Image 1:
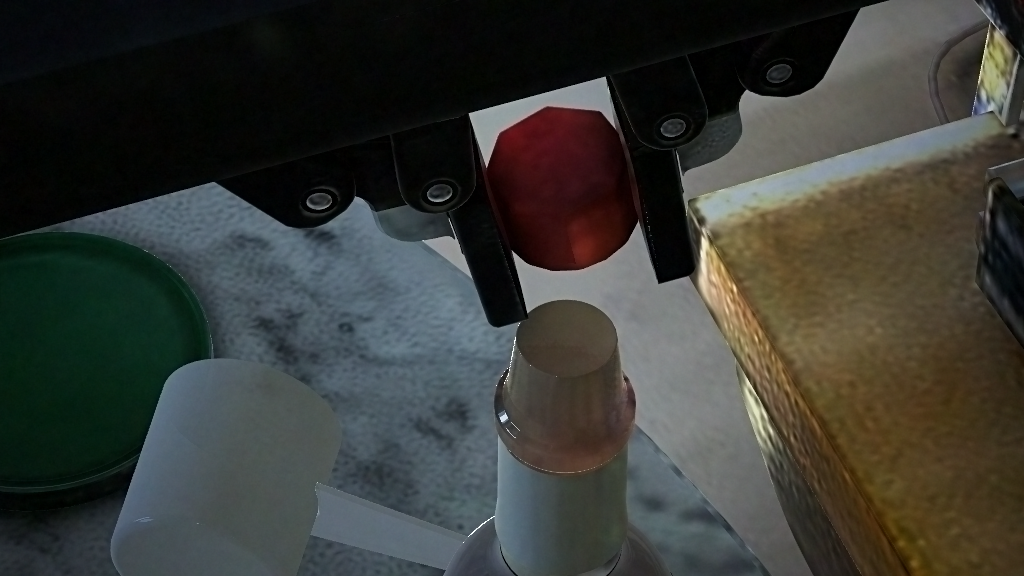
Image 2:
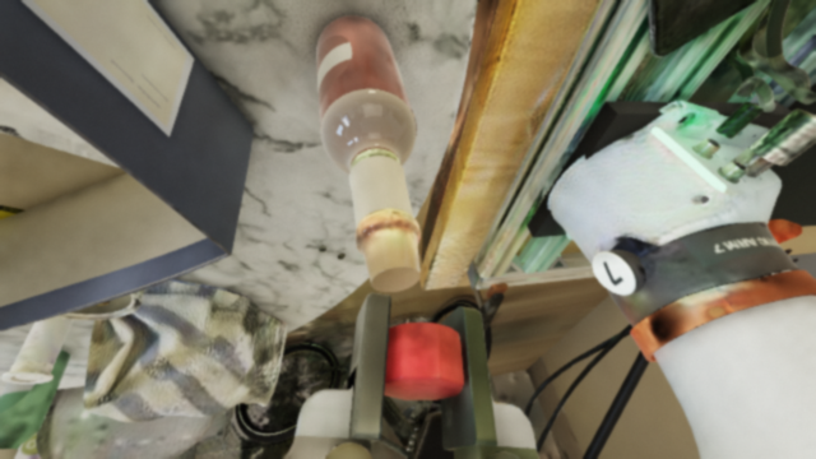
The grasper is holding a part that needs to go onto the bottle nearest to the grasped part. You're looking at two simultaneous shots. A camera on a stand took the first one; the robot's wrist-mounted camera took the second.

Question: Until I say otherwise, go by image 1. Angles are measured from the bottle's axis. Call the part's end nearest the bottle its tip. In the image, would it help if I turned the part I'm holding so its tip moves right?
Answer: No

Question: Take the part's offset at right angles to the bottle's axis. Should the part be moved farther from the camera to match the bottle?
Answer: No

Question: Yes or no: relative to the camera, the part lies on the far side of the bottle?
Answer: Yes

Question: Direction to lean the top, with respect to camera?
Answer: Away from the camera.

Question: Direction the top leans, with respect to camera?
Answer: Toward the camera.
